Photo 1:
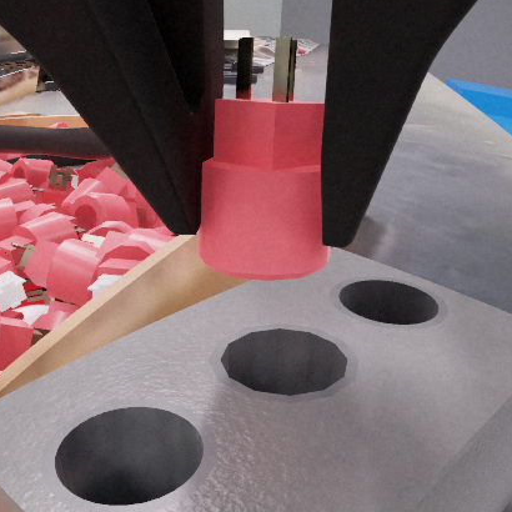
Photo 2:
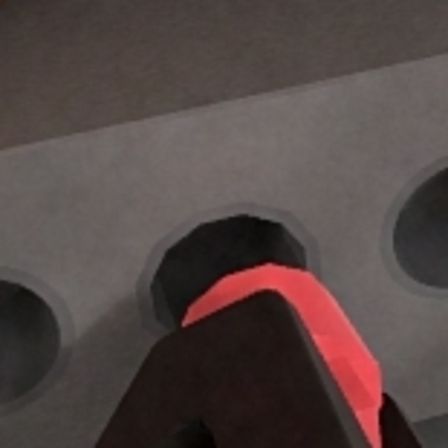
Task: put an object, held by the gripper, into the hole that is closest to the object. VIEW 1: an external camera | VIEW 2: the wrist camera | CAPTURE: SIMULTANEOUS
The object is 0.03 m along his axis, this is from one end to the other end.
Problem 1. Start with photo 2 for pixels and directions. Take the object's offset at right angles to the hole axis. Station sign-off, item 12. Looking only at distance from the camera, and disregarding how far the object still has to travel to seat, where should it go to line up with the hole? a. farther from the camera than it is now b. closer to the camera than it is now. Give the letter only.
a
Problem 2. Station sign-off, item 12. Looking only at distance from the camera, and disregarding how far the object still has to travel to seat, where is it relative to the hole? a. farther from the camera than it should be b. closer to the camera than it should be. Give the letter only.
b
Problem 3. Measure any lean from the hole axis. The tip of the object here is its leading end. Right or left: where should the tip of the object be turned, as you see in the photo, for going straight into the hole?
right
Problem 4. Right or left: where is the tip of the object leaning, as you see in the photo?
left
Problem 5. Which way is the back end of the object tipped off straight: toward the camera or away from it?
The back end is tipped toward the camera.
